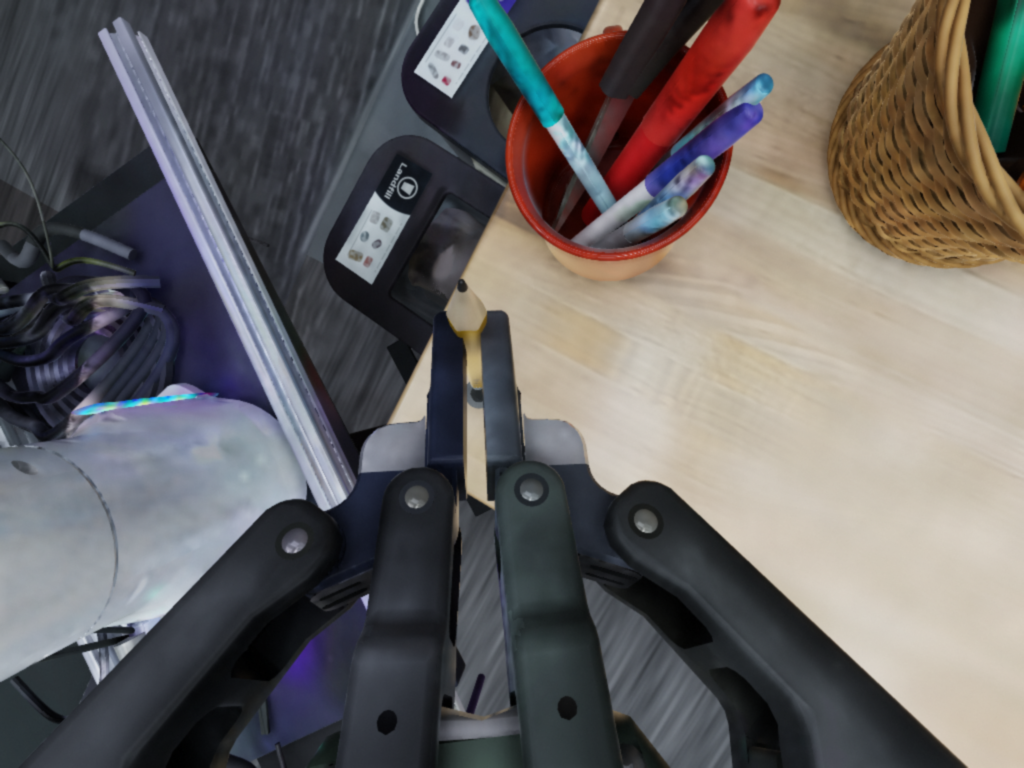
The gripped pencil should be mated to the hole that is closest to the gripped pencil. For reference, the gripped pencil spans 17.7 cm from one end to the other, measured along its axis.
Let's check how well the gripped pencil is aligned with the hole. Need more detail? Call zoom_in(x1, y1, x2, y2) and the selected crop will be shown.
zoom_in(410, 330, 510, 430)
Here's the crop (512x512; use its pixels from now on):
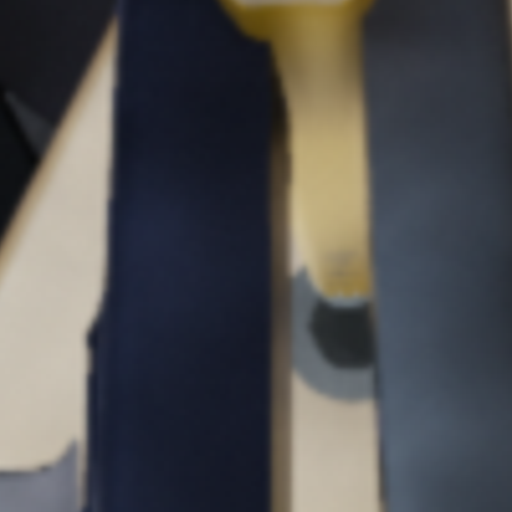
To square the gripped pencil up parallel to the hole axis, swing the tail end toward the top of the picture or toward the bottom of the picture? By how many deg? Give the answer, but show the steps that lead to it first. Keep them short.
Leading end at [347, 270]
50 mm back along its center line: [338, 216]
If it were straight, that would be at [197, 298]
The difference has a component of 81.9 px toward the top of the picture
At about 12.22 px/mm, that's 81.9 / 12.22 = 6.7 mm
Its tail end leans asin(6.7 / 50) = 8° that way, so its leading end points toward the bottom of the picture
=> down, 8 deg
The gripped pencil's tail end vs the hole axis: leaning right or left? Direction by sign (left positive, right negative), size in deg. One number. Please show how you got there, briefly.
Leading end at [347, 270]
50 mm back along its center line: [338, 216]
If it were straight, that would be at [197, 298]
The difference has a component of 135.4 px right
At about 11.82 px/mm, that's 135.4 / 11.82 = 11.5 mm
Its tail end leans asin(11.5 / 50) = 13° that way, so its leading end points left
=> -13
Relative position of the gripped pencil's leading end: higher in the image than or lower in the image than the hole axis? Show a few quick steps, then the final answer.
Leading end at [347, 270], hole at [352, 325]
Gap along the axis ≈ 6.3 mm
Pushed straight in, it lands at [362, 268]
Its miss has a component of 57.5 px toward the top of the picture
Scale that way ≈ 9.53 px/mm
Offset = 57.5 / 9.53 = 6.0 mm
=> higher
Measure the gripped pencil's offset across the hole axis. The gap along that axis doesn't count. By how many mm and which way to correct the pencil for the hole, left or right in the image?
1.1 mm left
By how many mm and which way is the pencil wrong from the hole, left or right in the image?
1.1 mm right
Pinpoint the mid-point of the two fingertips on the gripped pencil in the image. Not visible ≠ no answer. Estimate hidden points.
[307, 40]
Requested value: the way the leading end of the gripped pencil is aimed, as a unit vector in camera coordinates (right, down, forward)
[-0.06, 0.09, 0.99]
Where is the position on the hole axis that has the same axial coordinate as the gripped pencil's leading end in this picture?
[337, 329]
